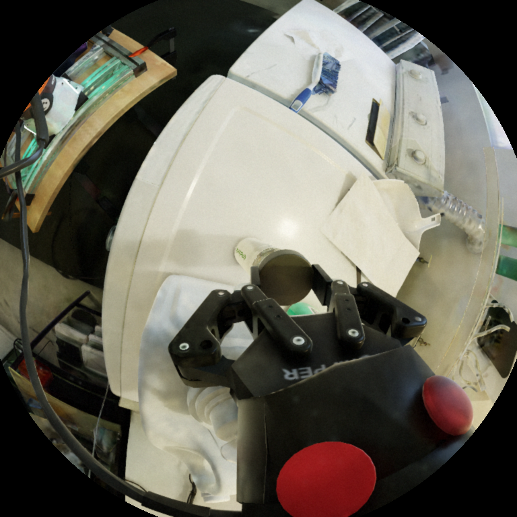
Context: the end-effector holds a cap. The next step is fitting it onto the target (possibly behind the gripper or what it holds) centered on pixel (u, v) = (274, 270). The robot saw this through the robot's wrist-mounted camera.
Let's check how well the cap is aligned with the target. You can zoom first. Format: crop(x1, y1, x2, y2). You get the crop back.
crop(200, 200, 320, 320)
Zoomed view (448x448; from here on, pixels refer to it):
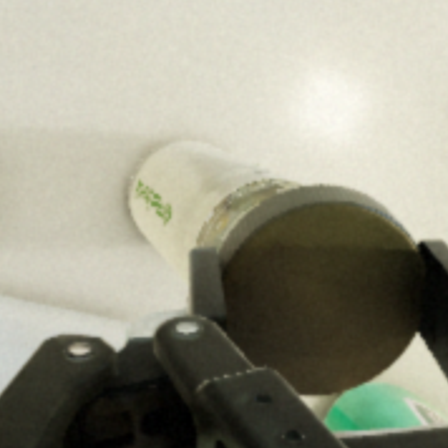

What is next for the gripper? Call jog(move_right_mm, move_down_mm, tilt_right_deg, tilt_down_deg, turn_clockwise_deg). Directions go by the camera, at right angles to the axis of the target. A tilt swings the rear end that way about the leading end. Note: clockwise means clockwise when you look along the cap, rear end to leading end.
jog(1.6, 2.9, 13, -6, 0)

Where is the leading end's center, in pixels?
(314, 283)

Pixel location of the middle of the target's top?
(280, 264)

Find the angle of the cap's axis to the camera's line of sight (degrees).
27

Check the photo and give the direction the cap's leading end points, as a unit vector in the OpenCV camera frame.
[-0.08, -0.33, 0.94]

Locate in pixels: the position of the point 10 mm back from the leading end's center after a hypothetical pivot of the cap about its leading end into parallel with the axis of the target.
(332, 296)

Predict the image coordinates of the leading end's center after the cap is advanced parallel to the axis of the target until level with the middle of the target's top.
(274, 255)

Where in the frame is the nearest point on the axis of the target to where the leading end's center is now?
(319, 293)
